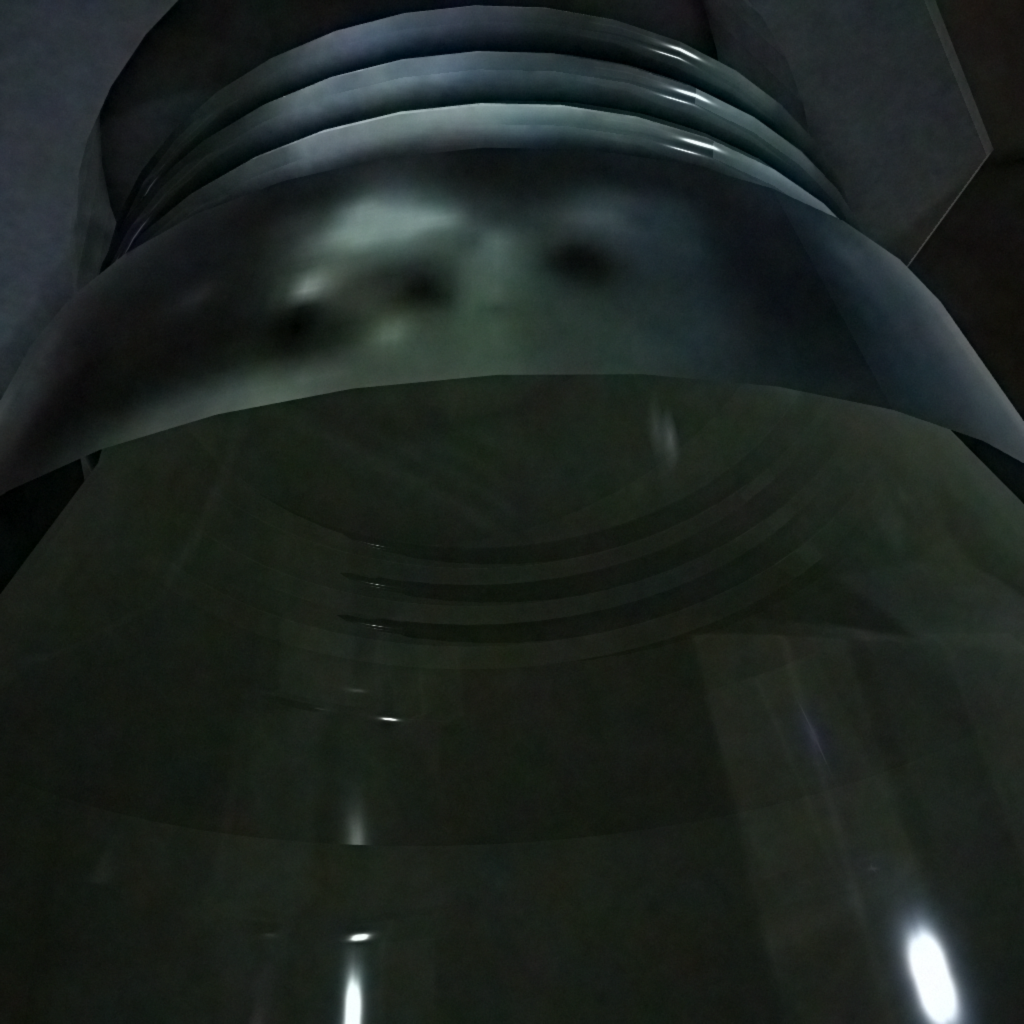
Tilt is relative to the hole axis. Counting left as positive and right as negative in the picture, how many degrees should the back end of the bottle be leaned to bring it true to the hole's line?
-11°
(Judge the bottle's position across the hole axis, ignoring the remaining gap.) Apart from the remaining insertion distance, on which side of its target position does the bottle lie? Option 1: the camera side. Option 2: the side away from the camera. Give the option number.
1
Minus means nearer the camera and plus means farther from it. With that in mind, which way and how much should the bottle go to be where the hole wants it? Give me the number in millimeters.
+0.6 mm
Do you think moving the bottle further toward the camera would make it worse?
Yes
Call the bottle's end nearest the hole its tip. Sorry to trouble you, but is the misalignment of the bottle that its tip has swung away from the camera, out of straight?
No
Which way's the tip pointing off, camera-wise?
Toward the camera.
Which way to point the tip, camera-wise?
Away from the camera.
